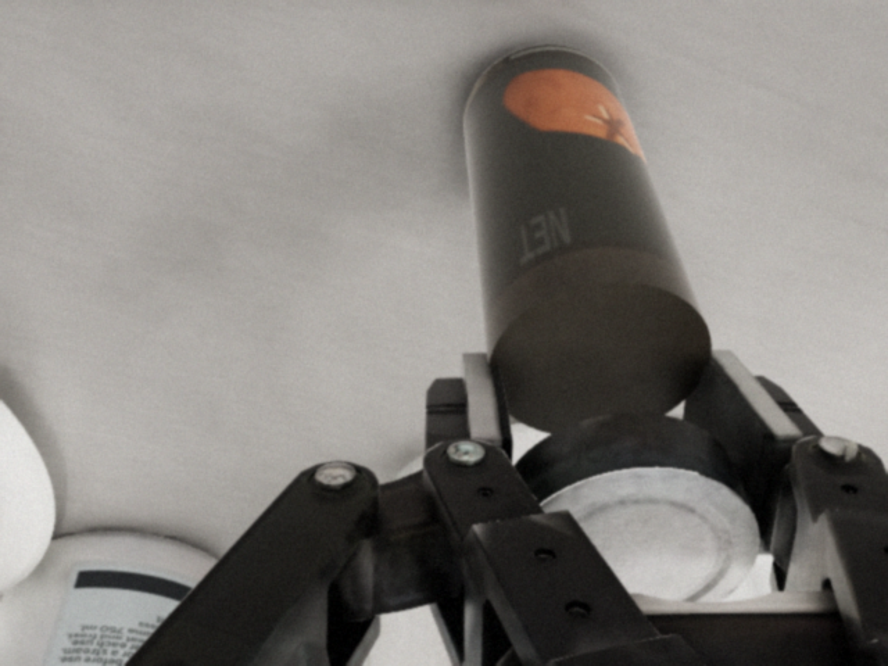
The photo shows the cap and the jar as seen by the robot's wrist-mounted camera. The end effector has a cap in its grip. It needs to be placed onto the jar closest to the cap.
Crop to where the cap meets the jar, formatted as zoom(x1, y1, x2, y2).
zoom(370, 206, 830, 666)
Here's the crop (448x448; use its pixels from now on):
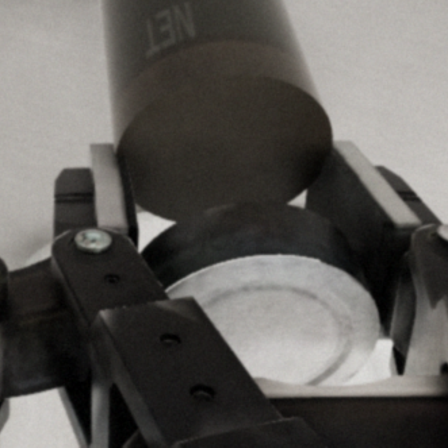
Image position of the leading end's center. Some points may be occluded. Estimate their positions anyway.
(239, 287)
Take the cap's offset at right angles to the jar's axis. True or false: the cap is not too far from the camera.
False
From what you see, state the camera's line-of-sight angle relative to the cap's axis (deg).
50
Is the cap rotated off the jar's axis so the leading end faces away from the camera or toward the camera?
Away
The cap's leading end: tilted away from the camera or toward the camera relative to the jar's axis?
Away
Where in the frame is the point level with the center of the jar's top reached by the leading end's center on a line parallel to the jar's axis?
(219, 191)
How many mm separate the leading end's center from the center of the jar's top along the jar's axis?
22 mm
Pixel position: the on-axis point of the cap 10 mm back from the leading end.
(251, 332)
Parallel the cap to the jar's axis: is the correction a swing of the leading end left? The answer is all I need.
No
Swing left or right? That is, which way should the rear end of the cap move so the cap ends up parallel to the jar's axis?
Left
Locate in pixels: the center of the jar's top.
(222, 156)
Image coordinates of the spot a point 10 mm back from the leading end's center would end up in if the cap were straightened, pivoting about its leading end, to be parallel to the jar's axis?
(250, 337)
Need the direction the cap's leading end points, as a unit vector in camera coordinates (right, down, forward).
[-0.04, -0.60, 0.80]
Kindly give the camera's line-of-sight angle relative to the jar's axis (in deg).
48
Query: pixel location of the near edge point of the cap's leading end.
(220, 205)
